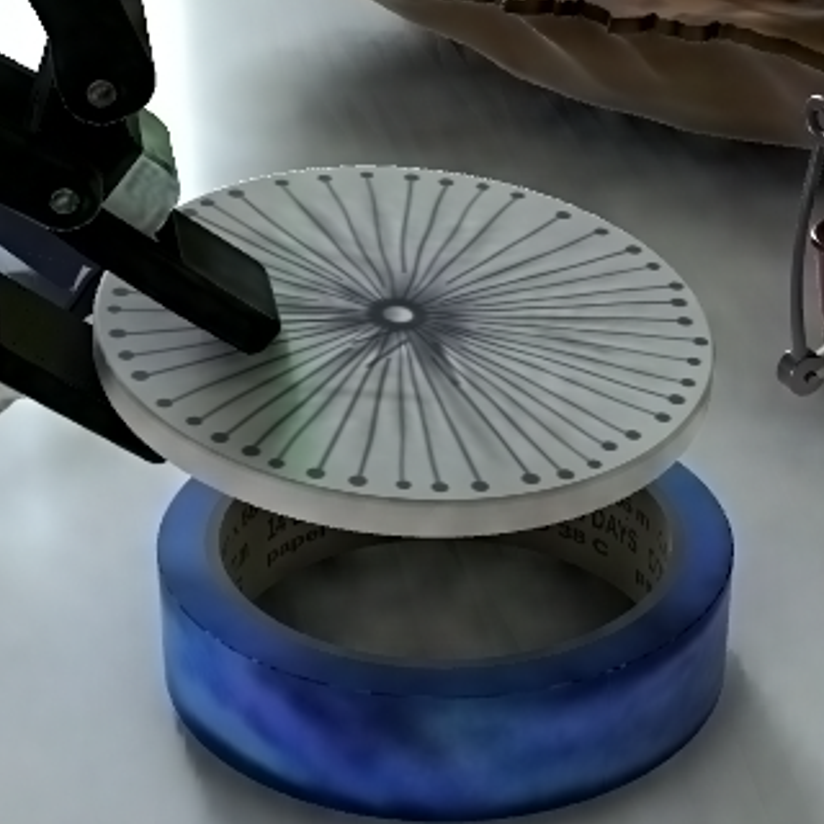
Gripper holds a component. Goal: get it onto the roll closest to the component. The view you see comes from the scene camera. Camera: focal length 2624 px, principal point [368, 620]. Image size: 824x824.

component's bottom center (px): [402, 357]
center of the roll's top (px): [444, 533]
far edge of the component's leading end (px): [406, 203]
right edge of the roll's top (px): [733, 533]
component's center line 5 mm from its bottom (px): [404, 332]
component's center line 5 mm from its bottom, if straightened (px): [402, 330]
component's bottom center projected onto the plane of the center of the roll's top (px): [402, 486]

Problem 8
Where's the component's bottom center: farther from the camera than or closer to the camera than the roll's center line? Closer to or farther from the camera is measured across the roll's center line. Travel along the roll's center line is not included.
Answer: farther

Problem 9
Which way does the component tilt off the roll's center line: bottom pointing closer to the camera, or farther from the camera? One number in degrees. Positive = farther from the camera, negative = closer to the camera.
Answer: 5

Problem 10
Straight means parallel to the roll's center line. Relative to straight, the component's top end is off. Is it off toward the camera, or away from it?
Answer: toward

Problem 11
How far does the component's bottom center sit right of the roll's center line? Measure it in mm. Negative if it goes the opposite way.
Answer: -7

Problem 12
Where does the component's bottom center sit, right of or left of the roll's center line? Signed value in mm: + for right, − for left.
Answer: -7
